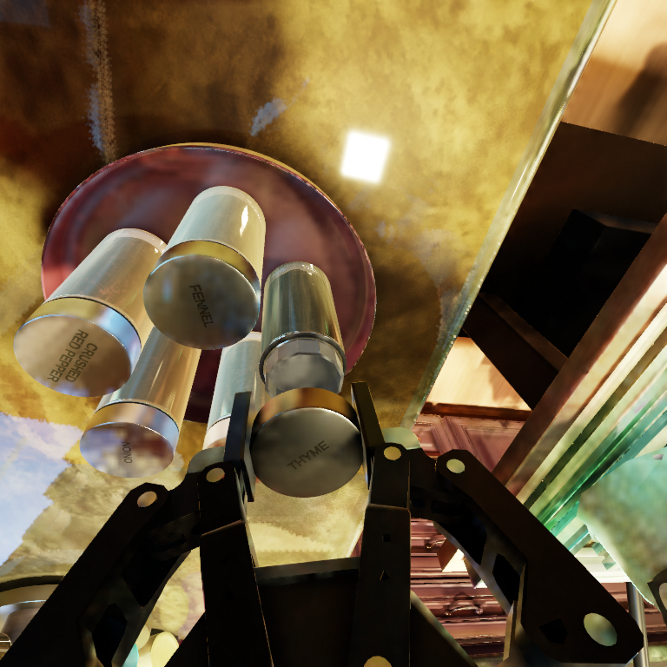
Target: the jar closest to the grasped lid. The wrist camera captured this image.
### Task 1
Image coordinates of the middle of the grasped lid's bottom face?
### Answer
(306, 433)

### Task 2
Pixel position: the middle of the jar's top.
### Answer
(304, 382)

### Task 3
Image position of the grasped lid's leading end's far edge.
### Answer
(309, 474)

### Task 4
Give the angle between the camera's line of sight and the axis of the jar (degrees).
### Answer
43

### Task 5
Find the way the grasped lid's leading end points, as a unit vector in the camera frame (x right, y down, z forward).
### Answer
[-0.11, -0.41, 0.90]

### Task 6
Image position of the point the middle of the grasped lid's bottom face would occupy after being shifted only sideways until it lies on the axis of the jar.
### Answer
(308, 437)

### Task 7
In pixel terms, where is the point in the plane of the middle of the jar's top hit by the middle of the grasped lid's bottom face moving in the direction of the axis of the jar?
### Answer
(302, 379)

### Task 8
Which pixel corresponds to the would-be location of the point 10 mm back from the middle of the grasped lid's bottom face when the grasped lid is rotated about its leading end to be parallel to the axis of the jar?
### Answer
(308, 454)

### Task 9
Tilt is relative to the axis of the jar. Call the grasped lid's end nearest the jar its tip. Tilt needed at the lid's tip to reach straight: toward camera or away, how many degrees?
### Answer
Toward, 11°

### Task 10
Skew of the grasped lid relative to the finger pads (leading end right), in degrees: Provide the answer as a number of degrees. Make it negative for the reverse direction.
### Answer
-1

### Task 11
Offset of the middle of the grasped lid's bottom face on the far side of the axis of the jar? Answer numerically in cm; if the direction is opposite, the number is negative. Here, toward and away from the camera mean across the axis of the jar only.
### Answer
-0.2

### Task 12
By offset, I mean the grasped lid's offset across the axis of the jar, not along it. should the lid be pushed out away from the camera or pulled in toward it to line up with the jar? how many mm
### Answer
pushed out away from the camera, 2 mm

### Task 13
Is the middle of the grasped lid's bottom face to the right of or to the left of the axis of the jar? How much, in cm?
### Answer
0.1 cm left
